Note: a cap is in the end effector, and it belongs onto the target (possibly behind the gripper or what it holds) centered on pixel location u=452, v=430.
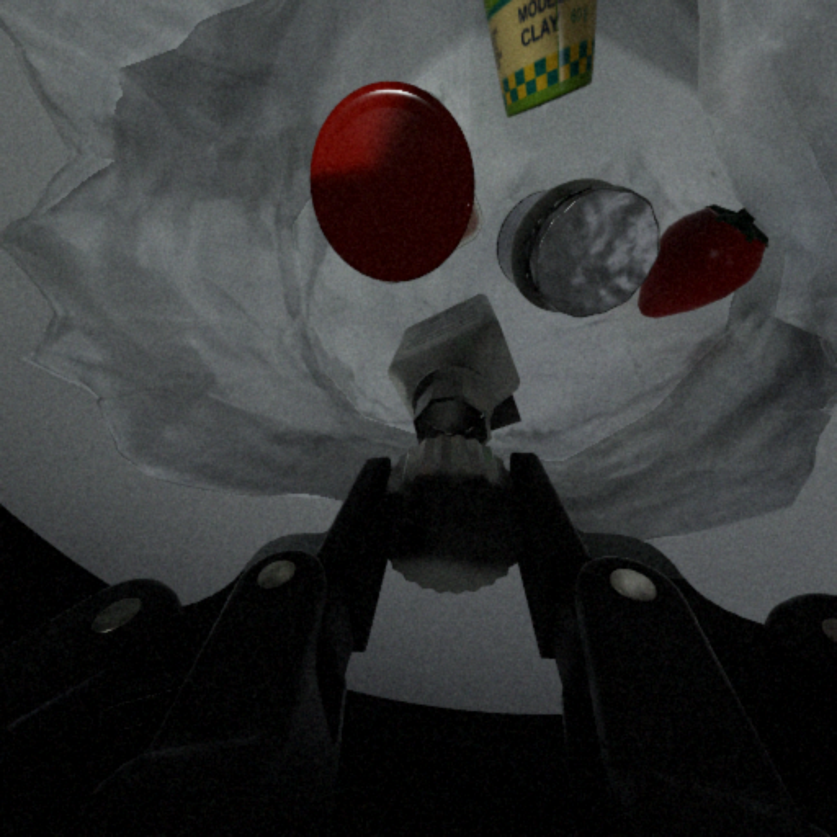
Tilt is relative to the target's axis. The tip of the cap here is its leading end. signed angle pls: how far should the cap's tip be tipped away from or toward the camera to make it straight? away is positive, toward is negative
-12°
